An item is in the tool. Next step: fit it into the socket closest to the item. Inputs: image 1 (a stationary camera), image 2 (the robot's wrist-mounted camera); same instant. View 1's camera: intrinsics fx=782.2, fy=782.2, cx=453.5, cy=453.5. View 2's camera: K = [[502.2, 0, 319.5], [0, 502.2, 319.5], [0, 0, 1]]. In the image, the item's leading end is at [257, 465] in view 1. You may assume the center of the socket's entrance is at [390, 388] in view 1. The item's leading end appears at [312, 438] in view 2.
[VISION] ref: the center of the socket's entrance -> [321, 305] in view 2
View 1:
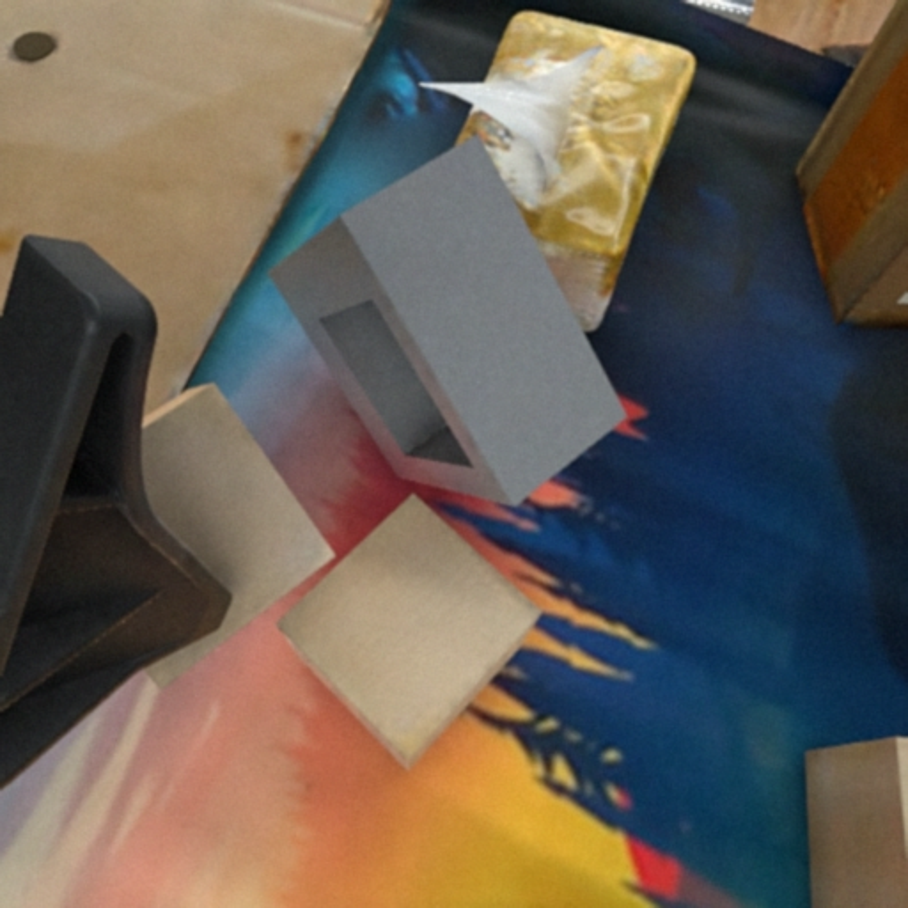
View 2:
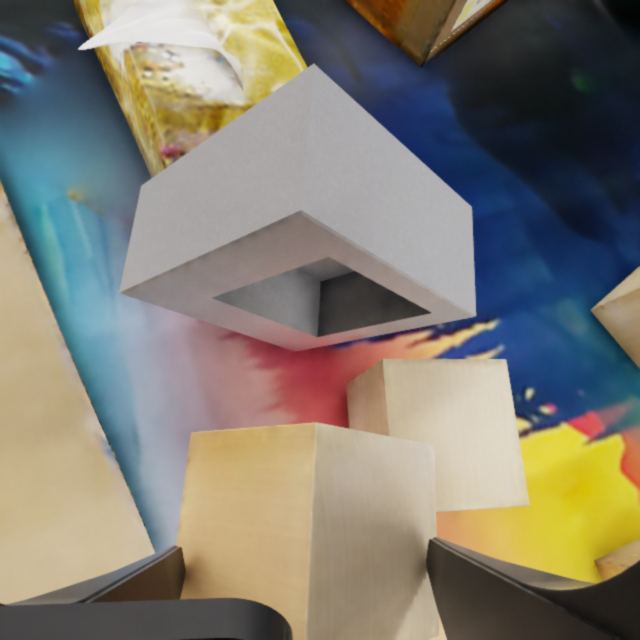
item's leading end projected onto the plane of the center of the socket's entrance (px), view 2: [321, 299]
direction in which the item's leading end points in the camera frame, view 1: [0.75, -0.58, 0.32]
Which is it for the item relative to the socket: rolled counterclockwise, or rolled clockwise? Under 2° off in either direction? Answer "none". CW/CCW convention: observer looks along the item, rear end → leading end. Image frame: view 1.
none
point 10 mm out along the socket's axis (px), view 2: [320, 330]
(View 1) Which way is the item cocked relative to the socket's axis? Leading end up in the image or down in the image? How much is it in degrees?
up, 0.4°
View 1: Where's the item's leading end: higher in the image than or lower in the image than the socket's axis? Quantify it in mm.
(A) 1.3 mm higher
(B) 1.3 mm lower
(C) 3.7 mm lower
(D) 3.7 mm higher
D
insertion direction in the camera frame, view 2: [0.06, -0.94, 0.32]
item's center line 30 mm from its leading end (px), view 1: [171, 525]
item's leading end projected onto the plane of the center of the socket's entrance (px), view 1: [387, 376]
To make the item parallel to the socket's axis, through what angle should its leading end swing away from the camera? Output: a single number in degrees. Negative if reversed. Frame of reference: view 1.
-0.8
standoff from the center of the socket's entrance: 50.7 mm
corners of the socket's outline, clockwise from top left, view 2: [210, 297], [328, 256], [432, 313], [317, 337]
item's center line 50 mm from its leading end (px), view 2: [303, 604]
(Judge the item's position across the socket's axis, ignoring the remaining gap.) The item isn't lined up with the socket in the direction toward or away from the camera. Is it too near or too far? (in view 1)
Too near
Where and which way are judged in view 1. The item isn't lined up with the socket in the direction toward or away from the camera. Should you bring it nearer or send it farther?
Farther
